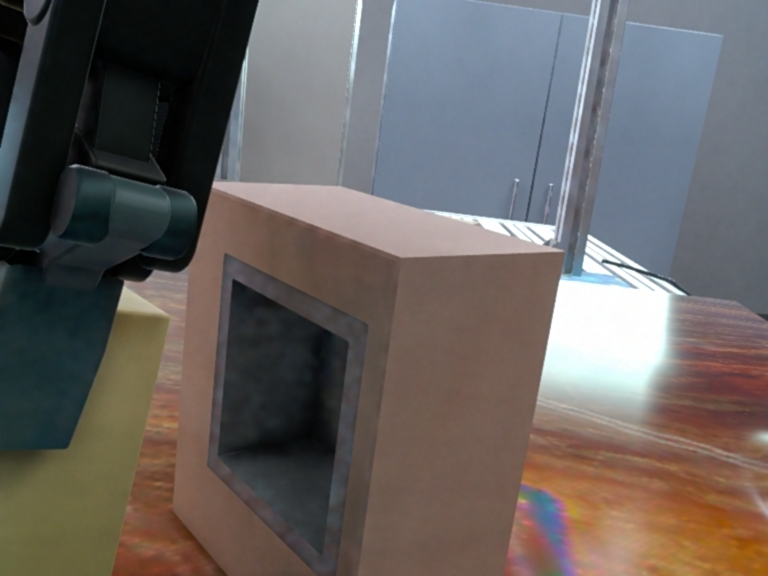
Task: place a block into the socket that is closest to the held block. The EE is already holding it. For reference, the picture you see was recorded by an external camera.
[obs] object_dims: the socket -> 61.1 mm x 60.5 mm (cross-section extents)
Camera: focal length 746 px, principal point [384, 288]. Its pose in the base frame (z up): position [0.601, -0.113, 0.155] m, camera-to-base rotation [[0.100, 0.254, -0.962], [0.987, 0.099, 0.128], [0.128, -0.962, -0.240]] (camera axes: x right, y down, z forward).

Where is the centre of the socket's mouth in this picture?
[274, 407]
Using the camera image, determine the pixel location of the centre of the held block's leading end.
[90, 401]
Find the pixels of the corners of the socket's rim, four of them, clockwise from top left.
[232, 277], [349, 341], [322, 557], [217, 457]
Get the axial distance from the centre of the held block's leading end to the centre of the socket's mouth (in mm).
52
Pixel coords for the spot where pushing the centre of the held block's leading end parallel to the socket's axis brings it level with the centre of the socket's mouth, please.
[280, 373]
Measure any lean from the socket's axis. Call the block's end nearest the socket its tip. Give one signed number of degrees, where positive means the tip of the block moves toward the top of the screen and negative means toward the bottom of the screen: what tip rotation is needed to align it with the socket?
9
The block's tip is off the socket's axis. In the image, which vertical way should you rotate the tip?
Up
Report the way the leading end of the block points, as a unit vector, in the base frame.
[-0.55, 0.82, -0.18]
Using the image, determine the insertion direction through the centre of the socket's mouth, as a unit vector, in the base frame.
[-0.54, 0.84, 0.00]
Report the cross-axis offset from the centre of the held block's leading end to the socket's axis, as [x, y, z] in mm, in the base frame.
[-1.2, -0.8, -10.9]
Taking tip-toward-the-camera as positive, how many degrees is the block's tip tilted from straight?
-5 degrees
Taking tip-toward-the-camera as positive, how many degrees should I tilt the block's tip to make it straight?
5 degrees
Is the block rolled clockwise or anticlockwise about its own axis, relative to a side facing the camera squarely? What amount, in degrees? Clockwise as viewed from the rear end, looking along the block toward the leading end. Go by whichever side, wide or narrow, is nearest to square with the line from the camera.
20 degrees clockwise
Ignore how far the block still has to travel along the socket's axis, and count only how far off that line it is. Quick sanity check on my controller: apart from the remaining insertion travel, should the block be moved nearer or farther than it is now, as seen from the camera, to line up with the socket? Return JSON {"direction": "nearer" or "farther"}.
{"direction": "farther"}
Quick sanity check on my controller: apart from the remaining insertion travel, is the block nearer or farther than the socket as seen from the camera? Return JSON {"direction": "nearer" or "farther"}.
{"direction": "nearer"}
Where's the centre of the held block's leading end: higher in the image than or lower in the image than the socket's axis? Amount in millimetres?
9 mm higher
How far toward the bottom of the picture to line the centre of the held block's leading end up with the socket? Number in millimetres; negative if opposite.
+9
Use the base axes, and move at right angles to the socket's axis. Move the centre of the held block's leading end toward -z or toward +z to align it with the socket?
-z
